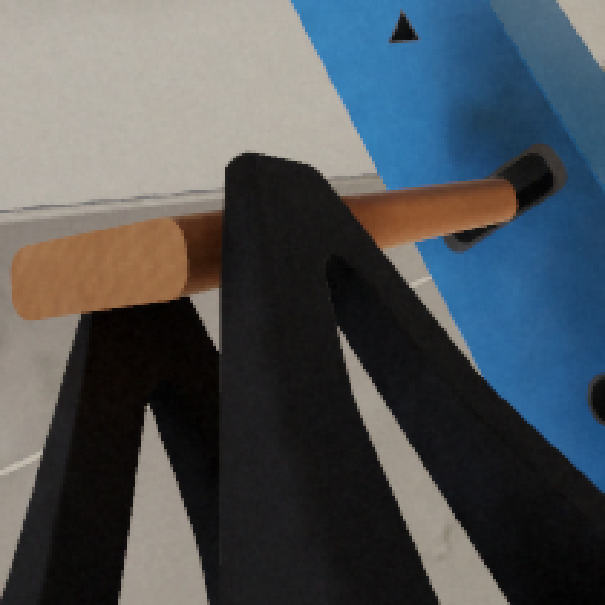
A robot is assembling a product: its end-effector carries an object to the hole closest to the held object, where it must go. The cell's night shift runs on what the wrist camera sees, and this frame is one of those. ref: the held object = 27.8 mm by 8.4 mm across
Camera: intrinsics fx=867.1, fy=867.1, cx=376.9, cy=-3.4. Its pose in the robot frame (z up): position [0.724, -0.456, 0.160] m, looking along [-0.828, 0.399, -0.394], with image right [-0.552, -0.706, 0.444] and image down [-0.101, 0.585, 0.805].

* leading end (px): (451, 207)
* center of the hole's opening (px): (498, 199)
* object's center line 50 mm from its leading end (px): (309, 232)
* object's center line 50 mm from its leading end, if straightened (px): (294, 240)
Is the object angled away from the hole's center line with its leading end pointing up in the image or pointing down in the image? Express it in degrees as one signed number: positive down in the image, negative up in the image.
+1
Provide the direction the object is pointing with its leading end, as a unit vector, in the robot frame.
[-1.00, 0.06, -0.01]
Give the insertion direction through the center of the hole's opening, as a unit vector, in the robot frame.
[-1.00, 0.00, 0.00]
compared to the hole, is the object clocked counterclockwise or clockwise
clockwise
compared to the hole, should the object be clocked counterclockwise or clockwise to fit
counterclockwise
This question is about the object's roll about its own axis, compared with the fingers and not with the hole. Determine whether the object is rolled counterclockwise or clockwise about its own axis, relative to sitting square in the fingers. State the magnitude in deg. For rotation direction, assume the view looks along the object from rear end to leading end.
clockwise, 19°
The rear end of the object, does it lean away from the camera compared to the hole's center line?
no
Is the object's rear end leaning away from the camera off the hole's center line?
no
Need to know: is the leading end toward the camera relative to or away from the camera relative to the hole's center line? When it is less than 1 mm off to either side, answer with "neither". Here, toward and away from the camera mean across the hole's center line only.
neither
